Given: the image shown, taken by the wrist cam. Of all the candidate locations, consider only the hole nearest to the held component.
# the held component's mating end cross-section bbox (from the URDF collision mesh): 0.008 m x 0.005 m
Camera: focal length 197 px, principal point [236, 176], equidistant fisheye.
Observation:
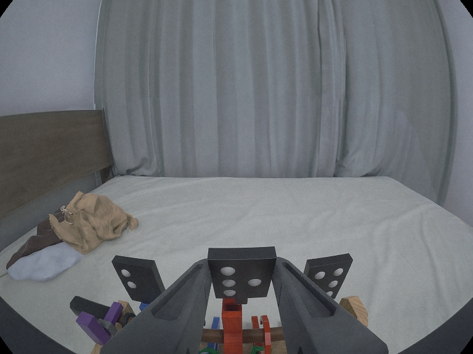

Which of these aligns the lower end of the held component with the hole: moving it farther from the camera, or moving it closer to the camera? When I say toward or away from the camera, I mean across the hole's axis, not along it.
farther
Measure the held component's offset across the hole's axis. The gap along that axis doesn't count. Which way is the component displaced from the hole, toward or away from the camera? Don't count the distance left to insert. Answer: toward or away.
toward
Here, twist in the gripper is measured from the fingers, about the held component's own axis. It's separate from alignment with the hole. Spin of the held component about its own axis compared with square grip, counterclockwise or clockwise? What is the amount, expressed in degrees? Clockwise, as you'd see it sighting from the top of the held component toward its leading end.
Unclear from this view: somewhere between 6 degrees clockwise and 22 degrees counterclockwise. A closer look or another angle would help.
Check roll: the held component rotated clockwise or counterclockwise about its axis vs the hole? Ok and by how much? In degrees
Hard to tell from this view: somewhere between 17 degrees clockwise and 10 degrees counterclockwise. A closer look or another angle would help.
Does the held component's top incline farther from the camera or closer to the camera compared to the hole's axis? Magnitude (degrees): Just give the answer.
15 degrees closer
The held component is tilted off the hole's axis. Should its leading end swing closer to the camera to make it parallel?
yes
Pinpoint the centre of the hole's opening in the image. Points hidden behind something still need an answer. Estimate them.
[232, 307]
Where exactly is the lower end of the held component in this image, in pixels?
[240, 302]
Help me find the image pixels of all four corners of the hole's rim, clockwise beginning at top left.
[225, 303], [239, 303], [239, 310], [224, 310]
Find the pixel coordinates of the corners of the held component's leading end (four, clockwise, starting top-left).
[235, 300], [246, 299], [246, 305], [235, 305]
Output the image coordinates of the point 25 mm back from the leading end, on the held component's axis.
[241, 286]
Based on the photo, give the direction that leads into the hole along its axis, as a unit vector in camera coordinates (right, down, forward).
[0.02, 0.96, 0.28]
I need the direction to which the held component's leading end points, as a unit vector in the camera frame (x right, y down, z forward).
[0.01, 0.86, 0.51]
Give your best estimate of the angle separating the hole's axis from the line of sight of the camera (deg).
36
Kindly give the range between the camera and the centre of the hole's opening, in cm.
14.9 cm
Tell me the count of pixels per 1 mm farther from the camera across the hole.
1.1
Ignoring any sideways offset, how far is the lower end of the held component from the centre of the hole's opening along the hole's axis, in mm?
11 mm
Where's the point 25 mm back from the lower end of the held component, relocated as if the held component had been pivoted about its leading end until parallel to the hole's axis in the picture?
[240, 277]
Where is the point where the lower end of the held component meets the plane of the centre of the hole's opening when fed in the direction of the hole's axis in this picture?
[241, 311]
